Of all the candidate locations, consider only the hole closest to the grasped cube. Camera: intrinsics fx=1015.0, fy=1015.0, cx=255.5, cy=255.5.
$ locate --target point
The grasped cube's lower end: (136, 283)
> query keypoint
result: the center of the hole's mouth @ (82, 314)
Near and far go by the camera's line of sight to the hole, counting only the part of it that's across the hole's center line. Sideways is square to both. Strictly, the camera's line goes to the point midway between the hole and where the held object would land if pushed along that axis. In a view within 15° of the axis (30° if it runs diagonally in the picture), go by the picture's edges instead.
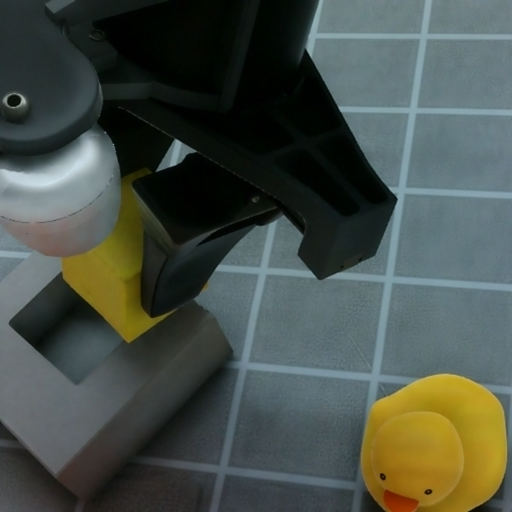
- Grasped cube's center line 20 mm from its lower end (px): (135, 248)
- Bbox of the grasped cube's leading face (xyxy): [62, 225, 208, 346]
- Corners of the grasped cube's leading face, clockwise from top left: (62, 278), (144, 225), (208, 287), (126, 346)
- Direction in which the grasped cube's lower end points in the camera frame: [-0.08, 0.57, 0.82]
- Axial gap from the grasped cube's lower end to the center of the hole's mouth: 1.3 cm
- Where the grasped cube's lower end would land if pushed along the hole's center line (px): (147, 300)
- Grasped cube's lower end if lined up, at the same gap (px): (68, 297)

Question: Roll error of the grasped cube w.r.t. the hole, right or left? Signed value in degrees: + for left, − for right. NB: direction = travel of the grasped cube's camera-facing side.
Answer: 3

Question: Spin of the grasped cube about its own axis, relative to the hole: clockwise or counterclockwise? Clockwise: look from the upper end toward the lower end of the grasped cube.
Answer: Clockwise

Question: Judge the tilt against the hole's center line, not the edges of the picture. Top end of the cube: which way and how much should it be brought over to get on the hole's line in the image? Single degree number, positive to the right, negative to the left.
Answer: -16°

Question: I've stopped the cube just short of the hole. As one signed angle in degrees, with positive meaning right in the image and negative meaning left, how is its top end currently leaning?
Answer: 16°

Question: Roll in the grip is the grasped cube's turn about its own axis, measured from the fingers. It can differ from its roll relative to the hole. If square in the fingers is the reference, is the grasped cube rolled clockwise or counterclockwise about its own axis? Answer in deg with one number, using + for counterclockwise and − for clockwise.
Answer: 7

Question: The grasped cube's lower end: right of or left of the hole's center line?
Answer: Right
